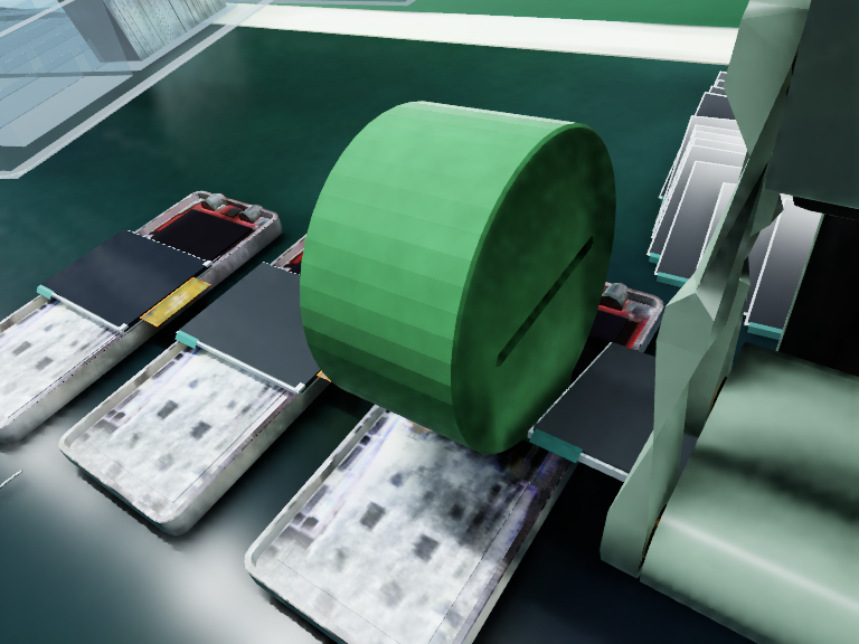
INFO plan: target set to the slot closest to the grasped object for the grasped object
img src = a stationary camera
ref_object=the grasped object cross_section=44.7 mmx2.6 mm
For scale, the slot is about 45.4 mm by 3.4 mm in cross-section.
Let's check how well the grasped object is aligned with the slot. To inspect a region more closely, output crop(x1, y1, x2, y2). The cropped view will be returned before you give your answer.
crop(380, 234, 790, 644)
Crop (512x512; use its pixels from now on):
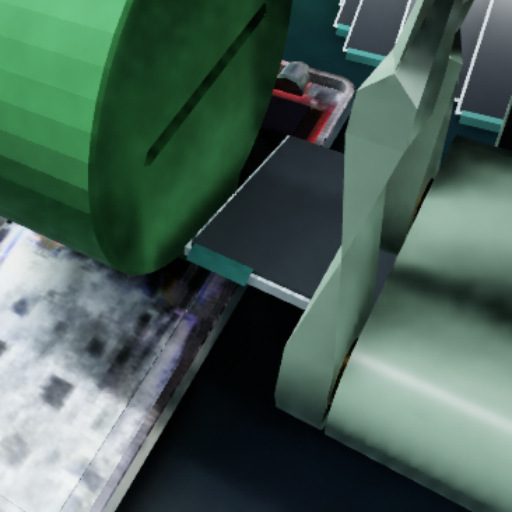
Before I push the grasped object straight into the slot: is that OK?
Not yet. Turn the grasped object 14° anticlockwise, as seen from its tail end. Move the grasped object 17.4 mm toward the top of the picture and 16.1 mm toward the viewer. Then slide it straight in.
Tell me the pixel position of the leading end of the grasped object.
[237, 190]
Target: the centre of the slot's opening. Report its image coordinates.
[209, 79]
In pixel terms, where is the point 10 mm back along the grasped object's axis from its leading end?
[287, 209]
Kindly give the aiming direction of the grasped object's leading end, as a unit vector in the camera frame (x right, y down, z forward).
[-0.80, -0.30, 0.51]
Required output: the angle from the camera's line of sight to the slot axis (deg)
68
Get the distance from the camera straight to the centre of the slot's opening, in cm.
14.4 cm
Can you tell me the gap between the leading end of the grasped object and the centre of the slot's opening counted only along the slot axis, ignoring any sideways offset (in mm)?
5.9
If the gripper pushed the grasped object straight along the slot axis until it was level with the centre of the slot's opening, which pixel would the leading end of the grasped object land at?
[209, 179]
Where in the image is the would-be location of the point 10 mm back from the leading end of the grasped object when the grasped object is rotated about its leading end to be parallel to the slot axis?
[287, 208]
